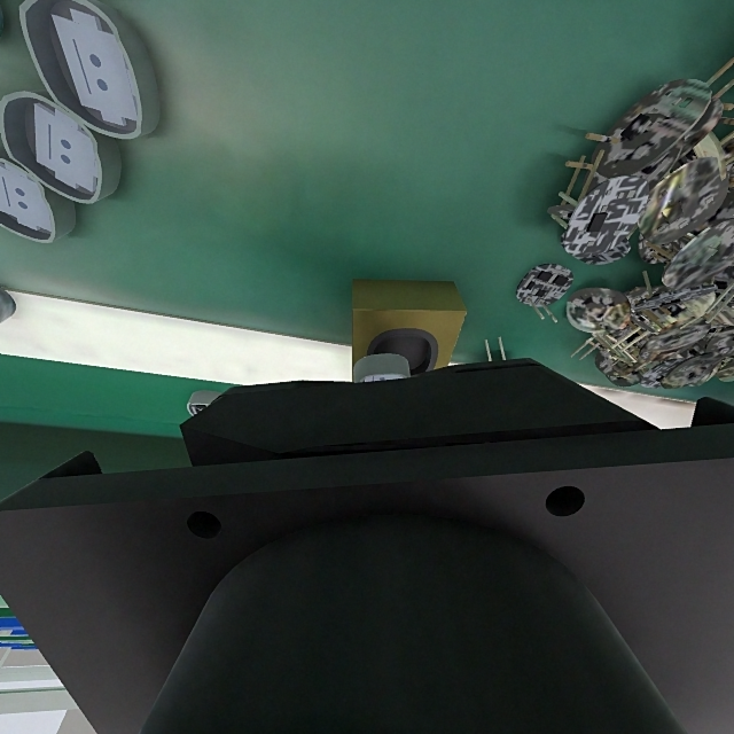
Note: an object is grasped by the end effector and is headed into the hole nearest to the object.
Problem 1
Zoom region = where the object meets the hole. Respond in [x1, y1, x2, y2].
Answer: [280, 250, 450, 420]
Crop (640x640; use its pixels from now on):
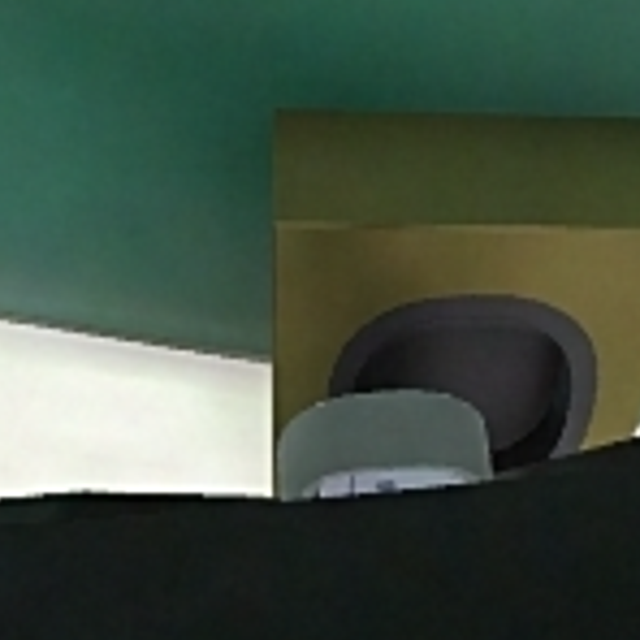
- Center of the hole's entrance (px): (459, 413)
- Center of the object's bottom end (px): (380, 446)
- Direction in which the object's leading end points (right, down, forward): [-0.06, -0.89, 0.45]
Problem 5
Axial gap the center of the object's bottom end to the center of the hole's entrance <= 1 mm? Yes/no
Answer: No
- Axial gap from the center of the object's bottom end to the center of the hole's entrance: 9.7 mm
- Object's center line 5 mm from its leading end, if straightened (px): (383, 477)
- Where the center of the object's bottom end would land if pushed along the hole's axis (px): (376, 392)
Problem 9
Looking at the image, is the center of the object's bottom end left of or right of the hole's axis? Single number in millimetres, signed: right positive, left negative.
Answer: -10.5
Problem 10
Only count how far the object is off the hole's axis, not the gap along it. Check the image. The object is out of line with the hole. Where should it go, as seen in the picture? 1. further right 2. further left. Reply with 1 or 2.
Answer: 1
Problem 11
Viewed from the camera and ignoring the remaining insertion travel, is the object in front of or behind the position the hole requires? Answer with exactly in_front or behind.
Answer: in_front
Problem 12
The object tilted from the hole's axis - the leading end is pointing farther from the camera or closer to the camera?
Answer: Closer
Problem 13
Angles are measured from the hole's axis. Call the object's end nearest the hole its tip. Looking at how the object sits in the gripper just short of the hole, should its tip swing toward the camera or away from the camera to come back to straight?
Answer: Its tip should swing 17.3° away from the camera.
